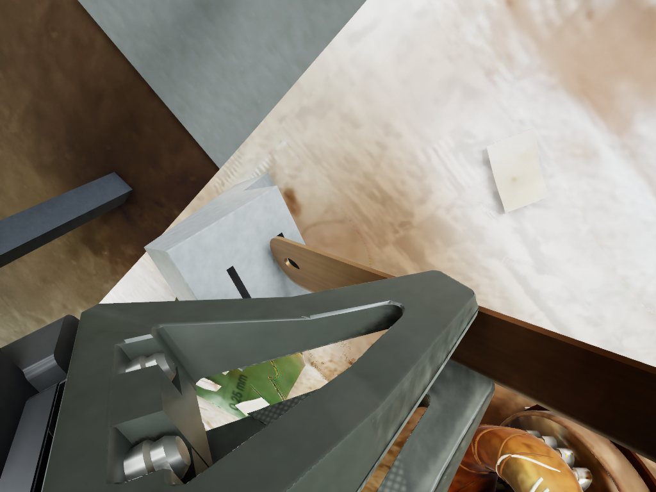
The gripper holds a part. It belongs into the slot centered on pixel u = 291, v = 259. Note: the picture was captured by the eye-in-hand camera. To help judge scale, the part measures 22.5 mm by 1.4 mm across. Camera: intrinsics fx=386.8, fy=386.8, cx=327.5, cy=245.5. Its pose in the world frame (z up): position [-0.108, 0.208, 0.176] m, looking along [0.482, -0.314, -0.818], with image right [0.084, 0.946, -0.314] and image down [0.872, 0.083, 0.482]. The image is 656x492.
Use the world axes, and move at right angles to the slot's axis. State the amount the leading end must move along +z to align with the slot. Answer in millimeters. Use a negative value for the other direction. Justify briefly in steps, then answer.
Move down in the image ≈ 0.5 mm, along [0.83, -0.02, 0.55]
Move farther from the camera ≈ 9.7 mm, along [0.47, 0.55, -0.69]
z: 0.5 × 0.55 + 9.7 × -0.69 = -6.4 mm
Answer: -6.4
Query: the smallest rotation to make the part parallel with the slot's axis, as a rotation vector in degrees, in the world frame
[-1, -5, 8]
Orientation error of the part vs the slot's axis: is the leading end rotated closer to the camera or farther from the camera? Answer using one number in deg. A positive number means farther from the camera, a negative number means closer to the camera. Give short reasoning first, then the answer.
Leading end at [274, 255]
50 mm back along its center line: [363, 293]
If it were straight, that would be at [360, 266]
The difference has a component of 7.1 px farther from the camera
At about 2.46 px/mm, that's 7.1 / 2.46 = 2.9 mm
Its back end leans asin(2.9 / 50) = 3° that way, so its leading end points closer to the camera
Answer: -3
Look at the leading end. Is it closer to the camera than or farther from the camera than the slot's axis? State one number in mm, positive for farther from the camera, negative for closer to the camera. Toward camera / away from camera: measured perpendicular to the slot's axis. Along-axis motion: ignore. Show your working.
Leading end at [274, 255], slot at [291, 259]
Gap along the axis ≈ 2.4 mm
Pushed straight in, it lands at [271, 255]
Its miss has a component of 20.4 px closer to the camera
Scale that way ≈ 2.1 px/mm
Offset = 20.4 / 2.1 = 9.7 mm
Answer: -9.7
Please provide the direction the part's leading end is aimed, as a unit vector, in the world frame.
[0.13, -0.85, -0.51]
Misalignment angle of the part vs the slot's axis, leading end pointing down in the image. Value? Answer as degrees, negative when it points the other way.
-9
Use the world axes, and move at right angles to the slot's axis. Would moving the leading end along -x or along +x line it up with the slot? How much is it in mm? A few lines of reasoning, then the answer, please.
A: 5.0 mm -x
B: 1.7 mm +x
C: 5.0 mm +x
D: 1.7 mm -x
Move down in the image ≈ 0.5 mm, along [0.83, -0.02, 0.55]
Move farther from the camera ≈ 9.7 mm, along [0.47, 0.55, -0.69]
x: 0.5 × 0.83 + 9.7 × 0.47 = 5.0 mm
Answer: C
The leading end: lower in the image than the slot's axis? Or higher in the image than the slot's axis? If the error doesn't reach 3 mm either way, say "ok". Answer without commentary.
ok
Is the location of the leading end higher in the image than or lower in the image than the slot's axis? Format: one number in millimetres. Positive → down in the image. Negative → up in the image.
-0.5
